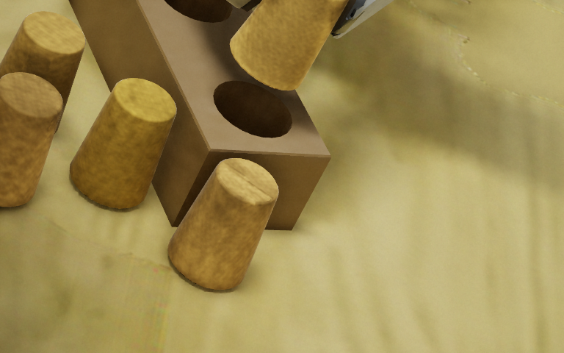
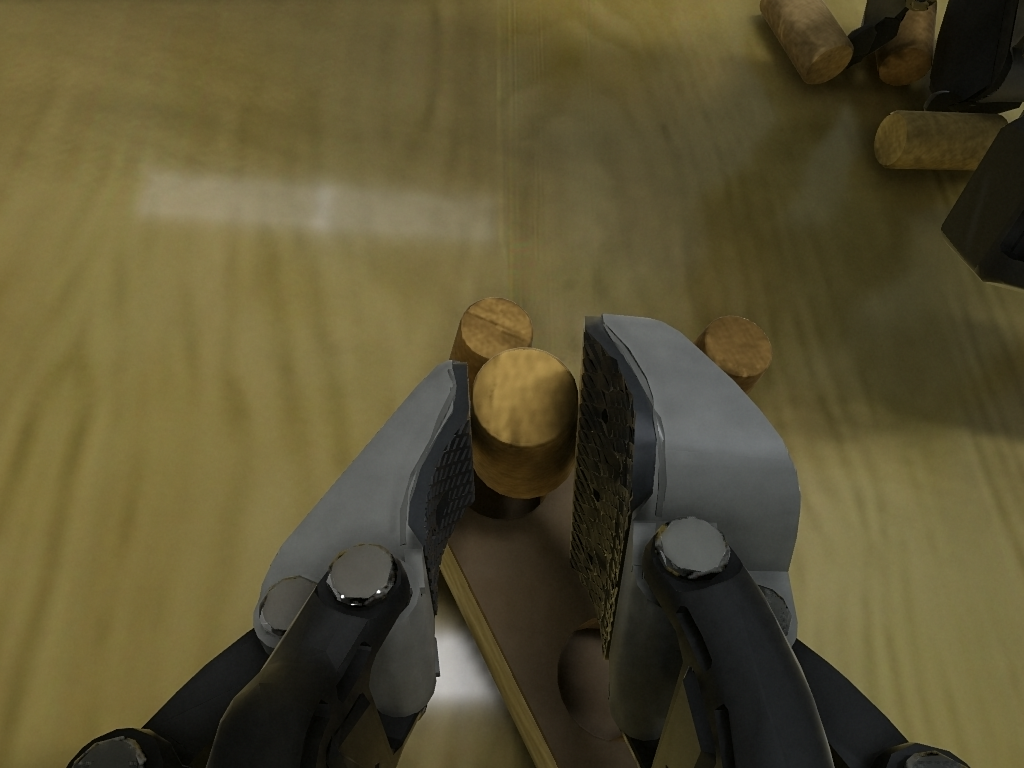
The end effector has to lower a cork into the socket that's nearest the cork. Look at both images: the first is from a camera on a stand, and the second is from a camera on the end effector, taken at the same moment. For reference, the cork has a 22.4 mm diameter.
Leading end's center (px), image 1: [264, 64]
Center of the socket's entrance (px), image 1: [252, 108]
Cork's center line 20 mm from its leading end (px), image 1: [302, 8]
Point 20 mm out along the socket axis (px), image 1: [280, 53]
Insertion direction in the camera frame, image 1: [-0.38, 0.72, 0.57]
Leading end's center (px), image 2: [523, 444]
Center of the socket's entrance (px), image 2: [501, 467]
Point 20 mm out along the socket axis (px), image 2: [513, 433]
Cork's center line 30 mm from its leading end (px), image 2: [524, 396]
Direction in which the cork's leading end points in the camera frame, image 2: [0.01, 0.35, 0.94]
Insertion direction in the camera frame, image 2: [-0.13, 0.44, 0.89]
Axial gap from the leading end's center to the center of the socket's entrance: 0.0148 m
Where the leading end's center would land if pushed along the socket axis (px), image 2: [513, 469]
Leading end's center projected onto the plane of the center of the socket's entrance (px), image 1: [243, 104]
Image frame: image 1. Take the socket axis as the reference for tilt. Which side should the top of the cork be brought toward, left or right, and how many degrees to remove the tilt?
Left, 7°
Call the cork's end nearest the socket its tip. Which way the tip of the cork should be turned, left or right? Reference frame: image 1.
It should be turned to the right.
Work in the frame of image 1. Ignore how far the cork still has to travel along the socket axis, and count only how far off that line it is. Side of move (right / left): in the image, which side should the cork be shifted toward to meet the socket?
Right
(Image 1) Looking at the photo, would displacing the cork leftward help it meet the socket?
No
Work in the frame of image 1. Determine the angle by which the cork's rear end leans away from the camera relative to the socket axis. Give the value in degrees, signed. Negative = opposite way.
7
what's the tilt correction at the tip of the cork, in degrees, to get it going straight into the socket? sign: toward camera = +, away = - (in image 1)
-7°
